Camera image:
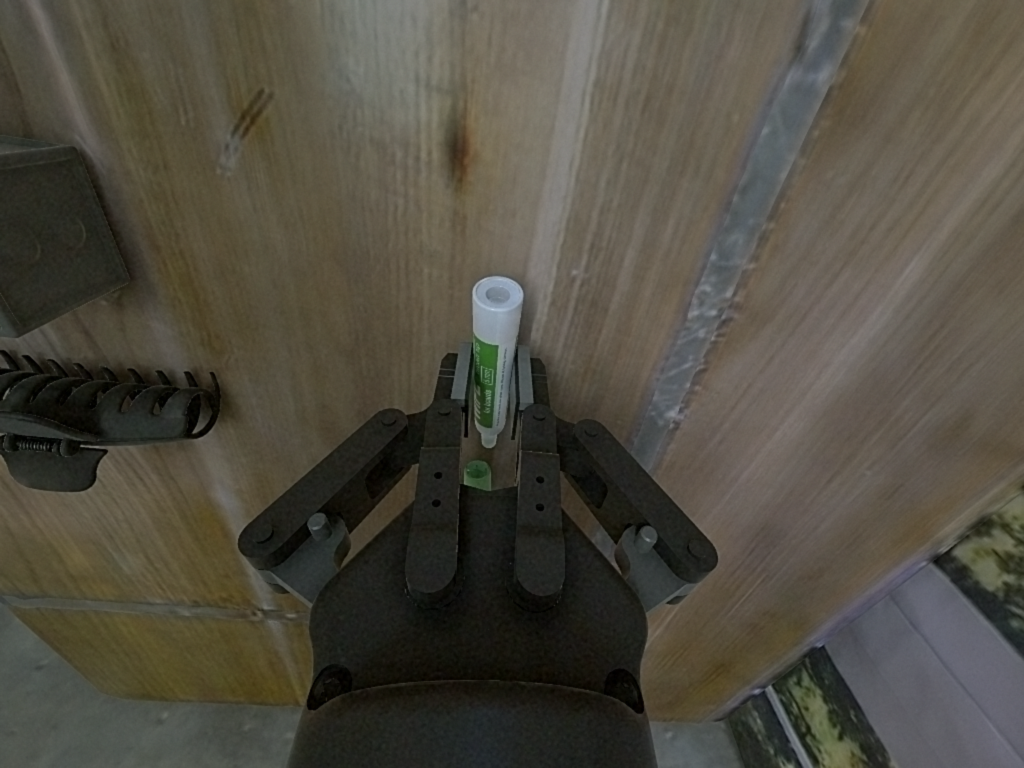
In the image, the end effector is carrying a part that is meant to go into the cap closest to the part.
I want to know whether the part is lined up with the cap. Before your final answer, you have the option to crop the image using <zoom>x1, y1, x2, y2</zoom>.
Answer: <zoom>430, 420, 540, 530</zoom>
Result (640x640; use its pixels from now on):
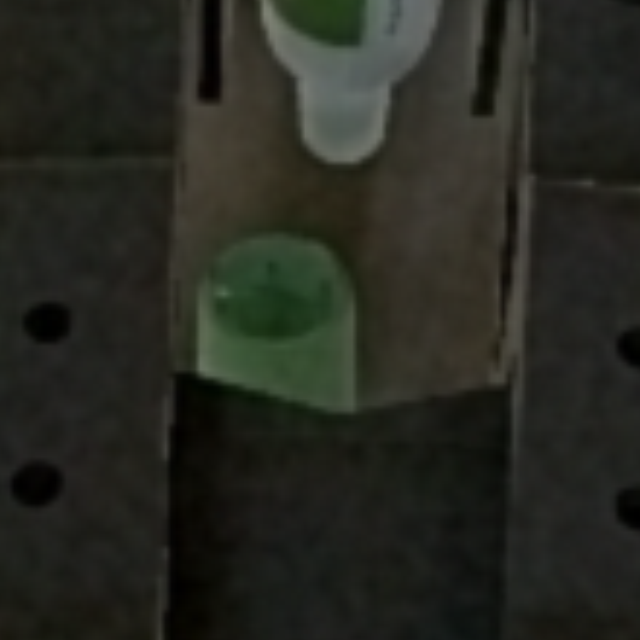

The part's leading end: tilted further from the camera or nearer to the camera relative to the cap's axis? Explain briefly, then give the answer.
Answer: If it were straight, the part would be seen about 45° from end-on
It's seen about 28° from end-on
Its rear end leans 45 - 28 = 17° nearer to the camera, so its leading end points further from the camera
So: Further

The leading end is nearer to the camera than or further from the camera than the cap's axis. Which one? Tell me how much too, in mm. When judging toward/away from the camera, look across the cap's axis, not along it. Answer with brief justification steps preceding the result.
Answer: Leading end at [330, 161], cap at [276, 290]
Gap along the axis ≈ 13.8 mm
Pushed straight in, it lands at [328, 257]
Its miss has a component of 32.3 px further from the camera
Scale that way ≈ 7.25 px/mm
Offset = 32.3 / 7.25 = 4.5 mm
So: Further, 4.5 mm

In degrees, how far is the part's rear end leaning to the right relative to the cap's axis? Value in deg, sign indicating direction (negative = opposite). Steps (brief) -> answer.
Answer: Leading end at [330, 161]
20 mm back along its center line: [336, 61]
If it were straight, that would be at [334, 11]
The difference has a component of 2.5 px to the right
At about 10.57 px/mm, that's 2.5 / 10.57 = 0.2 mm
Its rear end leans asin(0.2 / 20) = 1° that way, so its leading end points to the left
So: 1

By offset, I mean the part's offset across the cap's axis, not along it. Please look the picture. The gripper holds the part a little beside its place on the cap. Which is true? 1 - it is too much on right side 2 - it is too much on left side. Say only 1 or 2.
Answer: 1

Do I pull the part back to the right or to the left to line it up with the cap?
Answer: left
